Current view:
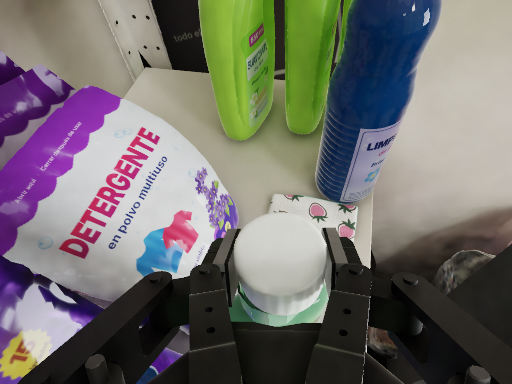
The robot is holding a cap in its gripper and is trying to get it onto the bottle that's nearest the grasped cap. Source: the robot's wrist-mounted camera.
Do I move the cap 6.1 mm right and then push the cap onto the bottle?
No. That move goes the wrong way. Tilt the cap's rear end 2.7° away from the camera, pivoting on its leading end. Shift the cap 6.1 mm left. Then guide it straight on.
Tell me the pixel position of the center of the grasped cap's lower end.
(281, 275)
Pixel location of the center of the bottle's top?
(270, 277)
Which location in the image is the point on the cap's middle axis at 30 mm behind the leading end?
(280, 253)
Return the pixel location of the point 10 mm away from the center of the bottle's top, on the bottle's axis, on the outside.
(269, 270)
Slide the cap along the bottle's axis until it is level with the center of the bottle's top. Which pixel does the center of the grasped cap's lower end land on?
(281, 277)
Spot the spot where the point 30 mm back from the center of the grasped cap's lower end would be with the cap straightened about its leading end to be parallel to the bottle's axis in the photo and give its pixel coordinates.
(281, 250)
